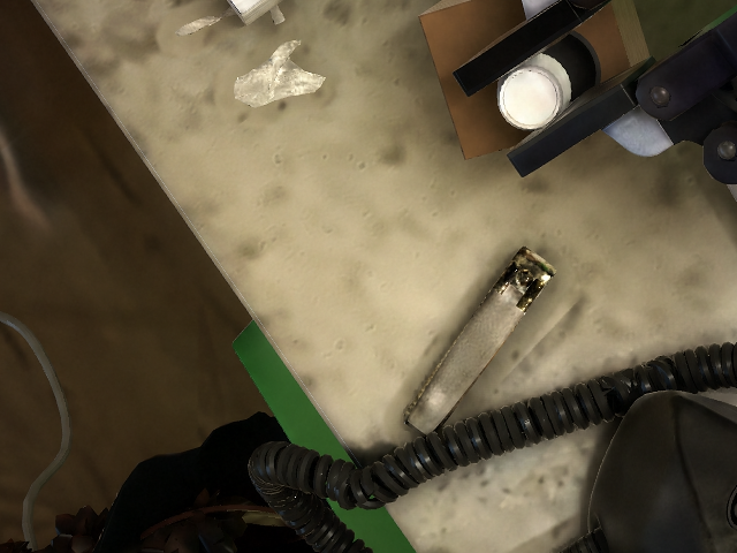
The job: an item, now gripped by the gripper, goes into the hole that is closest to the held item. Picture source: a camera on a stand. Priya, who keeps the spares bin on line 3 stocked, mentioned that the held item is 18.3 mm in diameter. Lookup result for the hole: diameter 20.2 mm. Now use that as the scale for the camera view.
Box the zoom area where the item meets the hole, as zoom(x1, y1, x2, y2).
zoom(470, 0, 670, 200)
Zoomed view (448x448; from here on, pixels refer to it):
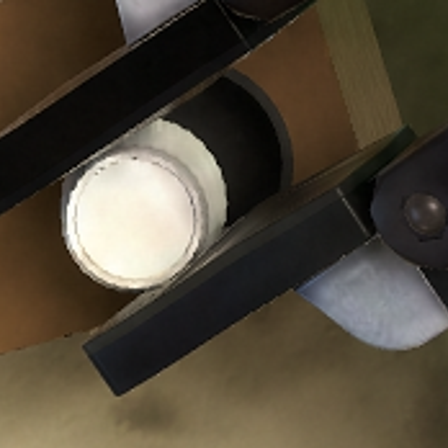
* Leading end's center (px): [144, 201]
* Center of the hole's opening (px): [193, 160]
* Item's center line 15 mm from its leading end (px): [136, 214]
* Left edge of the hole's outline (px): [102, 155]
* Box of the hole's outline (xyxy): [105, 69, 281, 250]
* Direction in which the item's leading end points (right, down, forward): [0.13, -0.18, 0.98]
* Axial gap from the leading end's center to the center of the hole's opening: 7.9 mm
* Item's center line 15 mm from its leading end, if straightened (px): [113, 230]
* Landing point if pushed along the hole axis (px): [160, 186]
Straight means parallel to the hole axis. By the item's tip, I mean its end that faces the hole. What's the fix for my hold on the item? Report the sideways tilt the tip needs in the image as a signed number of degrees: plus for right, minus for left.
9.3°
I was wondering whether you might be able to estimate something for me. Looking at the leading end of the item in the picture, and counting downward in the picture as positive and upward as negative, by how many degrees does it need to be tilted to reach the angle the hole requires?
-7.0°
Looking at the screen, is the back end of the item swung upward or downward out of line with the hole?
upward
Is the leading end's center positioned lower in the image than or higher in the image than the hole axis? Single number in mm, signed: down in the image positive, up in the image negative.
3.1
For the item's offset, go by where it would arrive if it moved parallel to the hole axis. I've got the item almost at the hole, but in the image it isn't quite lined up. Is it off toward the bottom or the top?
bottom
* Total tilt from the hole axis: 11.6°
